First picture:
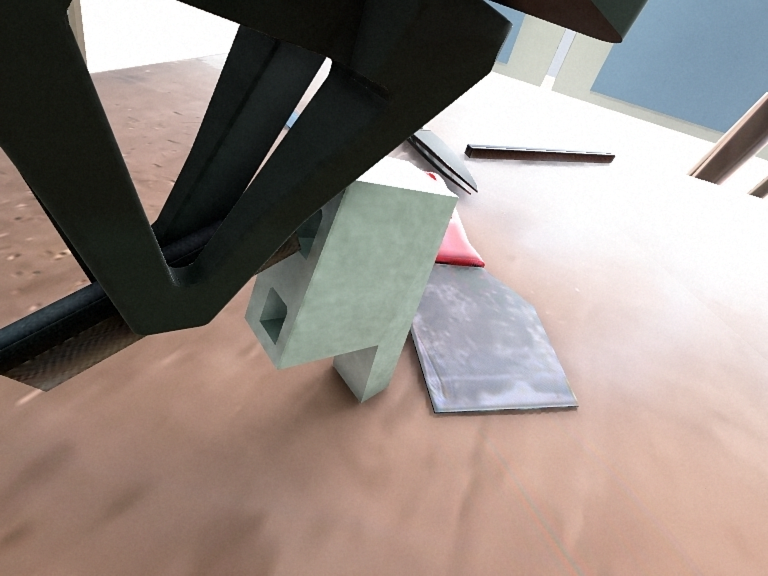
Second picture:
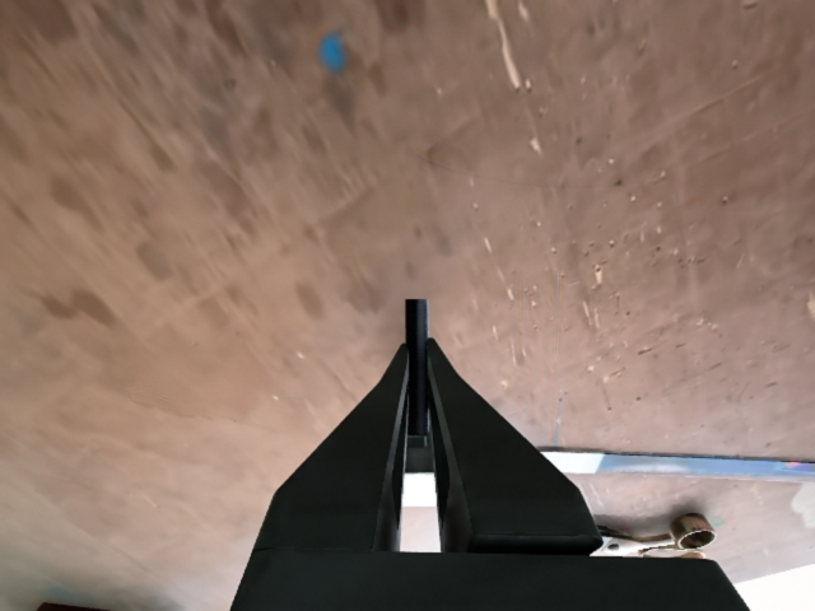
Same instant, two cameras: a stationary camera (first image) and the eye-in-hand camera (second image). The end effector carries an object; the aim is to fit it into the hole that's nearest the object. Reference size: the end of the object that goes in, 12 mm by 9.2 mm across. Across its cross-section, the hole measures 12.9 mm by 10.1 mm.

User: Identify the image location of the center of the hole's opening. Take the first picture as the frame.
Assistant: x=304, y=225

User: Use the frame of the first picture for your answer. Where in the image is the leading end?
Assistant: x=286, y=221

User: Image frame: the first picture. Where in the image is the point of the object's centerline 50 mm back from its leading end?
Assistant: x=52, y=340

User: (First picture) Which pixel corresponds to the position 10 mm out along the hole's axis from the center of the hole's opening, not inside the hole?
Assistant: x=265, y=223

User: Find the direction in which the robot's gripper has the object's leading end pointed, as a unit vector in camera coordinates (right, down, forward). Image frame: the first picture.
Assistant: [0.81, -0.50, 0.31]

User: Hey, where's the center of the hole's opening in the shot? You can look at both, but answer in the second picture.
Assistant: x=414, y=432

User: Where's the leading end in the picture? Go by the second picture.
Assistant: x=418, y=428

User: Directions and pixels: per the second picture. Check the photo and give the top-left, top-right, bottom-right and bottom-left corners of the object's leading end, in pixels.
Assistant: x=409, y=421, x=429, y=422, x=427, y=436, x=405, y=435

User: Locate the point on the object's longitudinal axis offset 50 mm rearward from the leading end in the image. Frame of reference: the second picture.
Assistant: x=417, y=314

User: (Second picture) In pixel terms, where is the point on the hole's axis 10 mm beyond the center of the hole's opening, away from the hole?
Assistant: x=414, y=421

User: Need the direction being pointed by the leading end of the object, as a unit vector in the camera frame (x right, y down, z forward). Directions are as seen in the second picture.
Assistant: [0.01, 1.00, 0.03]

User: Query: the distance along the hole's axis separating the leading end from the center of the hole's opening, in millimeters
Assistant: 3.9 mm

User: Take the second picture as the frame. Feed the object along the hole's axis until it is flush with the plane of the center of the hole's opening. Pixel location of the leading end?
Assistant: x=418, y=433

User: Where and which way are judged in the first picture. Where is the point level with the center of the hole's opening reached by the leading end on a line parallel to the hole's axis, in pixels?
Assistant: x=301, y=221

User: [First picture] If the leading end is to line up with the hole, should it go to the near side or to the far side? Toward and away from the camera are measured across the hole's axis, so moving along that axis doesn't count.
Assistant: near side

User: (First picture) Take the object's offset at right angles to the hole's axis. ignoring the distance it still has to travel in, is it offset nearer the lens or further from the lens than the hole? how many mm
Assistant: further from the lens, 1.3 mm

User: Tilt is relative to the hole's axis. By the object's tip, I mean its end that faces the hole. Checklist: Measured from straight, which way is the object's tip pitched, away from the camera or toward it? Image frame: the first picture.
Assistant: The tip is pitched 19° toward the camera.

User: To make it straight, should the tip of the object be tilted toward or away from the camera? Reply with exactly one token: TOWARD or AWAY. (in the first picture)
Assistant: AWAY

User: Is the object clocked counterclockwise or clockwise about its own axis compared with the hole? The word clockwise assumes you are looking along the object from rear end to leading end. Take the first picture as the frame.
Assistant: clockwise

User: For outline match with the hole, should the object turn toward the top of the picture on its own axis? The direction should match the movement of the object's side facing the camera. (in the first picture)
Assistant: yes

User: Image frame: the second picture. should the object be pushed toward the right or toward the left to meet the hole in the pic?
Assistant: toward the left

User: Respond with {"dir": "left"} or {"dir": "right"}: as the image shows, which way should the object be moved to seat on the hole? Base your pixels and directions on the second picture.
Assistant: {"dir": "left"}
